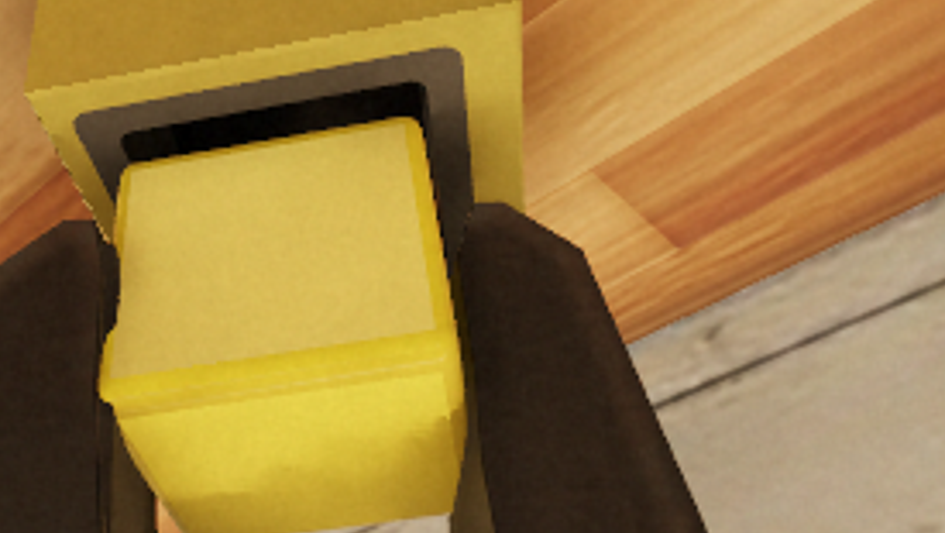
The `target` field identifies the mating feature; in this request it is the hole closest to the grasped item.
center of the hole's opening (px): (297, 205)
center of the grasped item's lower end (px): (294, 229)
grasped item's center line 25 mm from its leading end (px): (304, 427)
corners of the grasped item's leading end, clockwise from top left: (118, 158), (417, 105), (443, 289), (197, 327)
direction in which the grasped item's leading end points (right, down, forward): [-0.06, -0.77, 0.63]
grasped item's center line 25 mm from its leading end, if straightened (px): (309, 435)
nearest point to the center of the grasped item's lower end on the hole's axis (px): (299, 226)
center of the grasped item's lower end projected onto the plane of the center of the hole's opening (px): (293, 207)

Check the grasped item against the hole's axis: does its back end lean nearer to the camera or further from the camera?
nearer

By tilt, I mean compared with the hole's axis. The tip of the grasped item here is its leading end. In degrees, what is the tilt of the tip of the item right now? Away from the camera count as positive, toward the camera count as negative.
+3°

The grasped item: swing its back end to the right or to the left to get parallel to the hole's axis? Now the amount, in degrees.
right, 1 degree

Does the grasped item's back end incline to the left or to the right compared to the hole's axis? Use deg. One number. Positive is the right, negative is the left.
-1

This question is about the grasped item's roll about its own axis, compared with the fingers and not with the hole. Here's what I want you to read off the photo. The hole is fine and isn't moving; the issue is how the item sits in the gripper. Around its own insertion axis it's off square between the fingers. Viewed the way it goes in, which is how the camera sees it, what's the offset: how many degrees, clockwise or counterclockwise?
9 degrees counterclockwise

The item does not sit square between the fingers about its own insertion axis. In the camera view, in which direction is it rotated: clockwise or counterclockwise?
Counterclockwise
